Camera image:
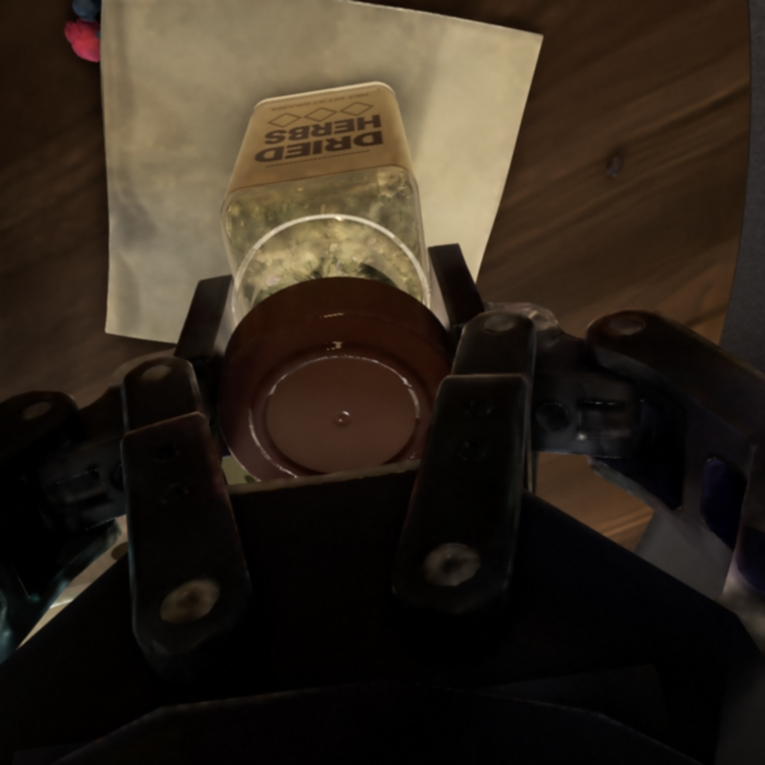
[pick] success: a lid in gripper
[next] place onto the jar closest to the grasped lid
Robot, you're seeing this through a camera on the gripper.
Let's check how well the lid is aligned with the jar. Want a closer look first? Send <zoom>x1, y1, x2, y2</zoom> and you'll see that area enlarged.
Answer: <zoom>160, 180, 530, 550</zoom>
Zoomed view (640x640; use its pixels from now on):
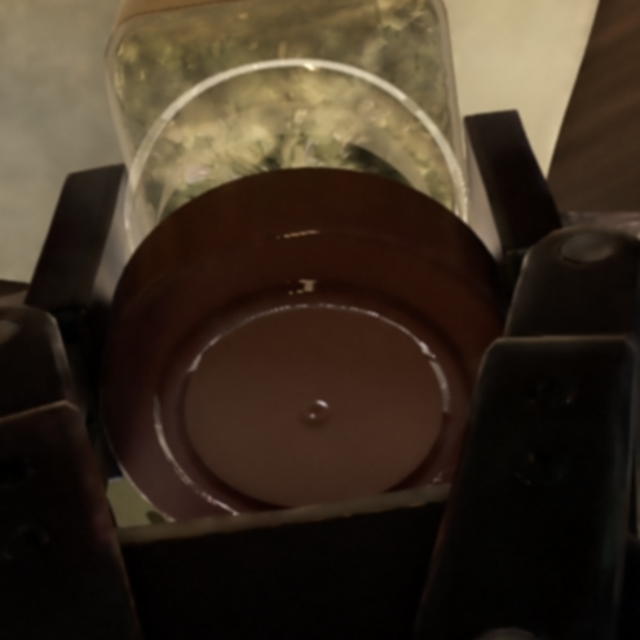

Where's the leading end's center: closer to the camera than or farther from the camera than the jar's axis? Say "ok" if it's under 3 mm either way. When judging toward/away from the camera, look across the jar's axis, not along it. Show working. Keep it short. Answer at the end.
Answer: Leading end at (312,343), jar at (297,264)
Gap along the axis ≈ 5.0 mm
Pushed straight on, it lands at (312,319)
Its miss has a component of 54.8 px farther from the camera
Scale that way ≈ 7.56 px/mm
Offset = 54.8 / 7.56 = 7.2 mm
=> Farther

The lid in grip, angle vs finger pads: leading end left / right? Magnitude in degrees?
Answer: 1 degree right

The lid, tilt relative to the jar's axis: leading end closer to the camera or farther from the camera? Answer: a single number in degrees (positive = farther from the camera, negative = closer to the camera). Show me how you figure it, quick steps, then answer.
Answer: If it were straight, the lid would be seen about 34° from end-on
It's seen about 36° from end-on
Its back end leans 36 - 34 = 2° farther from the camera, so its leading end points closer to the camera
=> -2
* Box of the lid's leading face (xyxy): [107, 166, 513, 492]
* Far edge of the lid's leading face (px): (312,493)
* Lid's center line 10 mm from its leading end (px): (314,399)
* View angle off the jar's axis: 30 degrees
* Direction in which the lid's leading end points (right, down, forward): [-0.06, -0.59, 0.80]
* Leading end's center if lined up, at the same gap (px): (297,287)
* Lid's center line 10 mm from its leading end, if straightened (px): (313,396)
